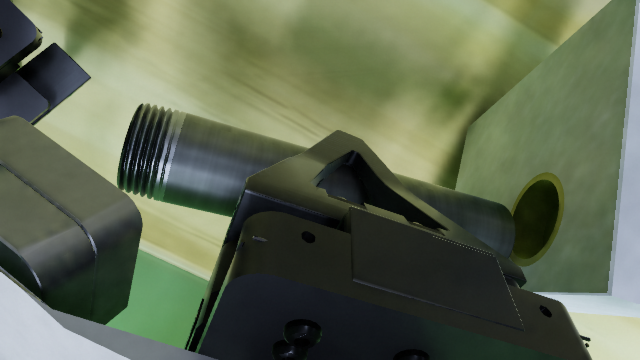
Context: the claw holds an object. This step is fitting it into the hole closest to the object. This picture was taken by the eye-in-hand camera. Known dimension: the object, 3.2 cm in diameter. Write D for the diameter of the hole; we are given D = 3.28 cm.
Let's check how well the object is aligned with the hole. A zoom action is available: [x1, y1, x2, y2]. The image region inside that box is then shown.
[410, 130, 640, 360]
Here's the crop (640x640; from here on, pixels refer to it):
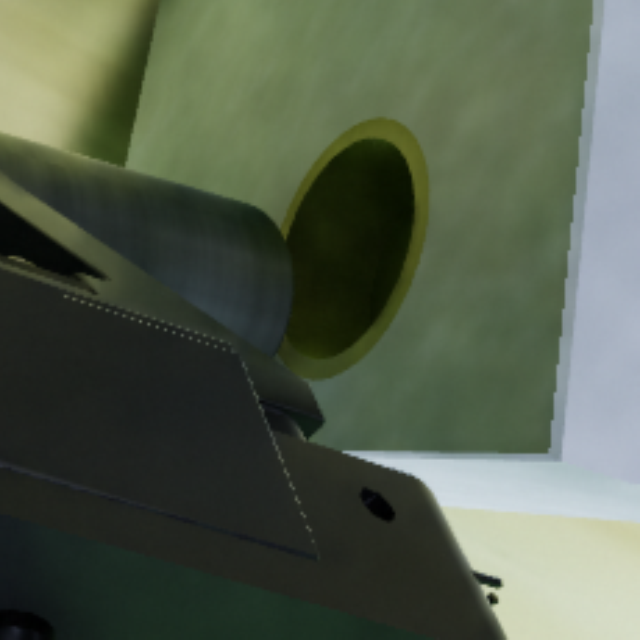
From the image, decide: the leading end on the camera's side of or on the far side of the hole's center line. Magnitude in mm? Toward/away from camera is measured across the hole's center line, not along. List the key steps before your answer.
Leading end at (219, 299), hole at (340, 247)
Gap along the axis ≈ 6.3 mm
Pushed straight in, it lands at (256, 311)
Its miss has a component of 60.1 px away from the camera
Scale that way ≈ 3.24 px/mm
Offset = 60.1 / 3.24 = 18.5 mm
=> far side, 18.5 mm
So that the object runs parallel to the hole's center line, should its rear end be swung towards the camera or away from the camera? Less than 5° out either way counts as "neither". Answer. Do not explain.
away
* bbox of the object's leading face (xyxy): [152, 201, 296, 400]
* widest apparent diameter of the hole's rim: 231 px
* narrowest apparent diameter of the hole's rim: 119 px
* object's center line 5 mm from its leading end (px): (193, 293)
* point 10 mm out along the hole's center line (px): (273, 227)
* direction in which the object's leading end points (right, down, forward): [0.92, 0.25, 0.29]
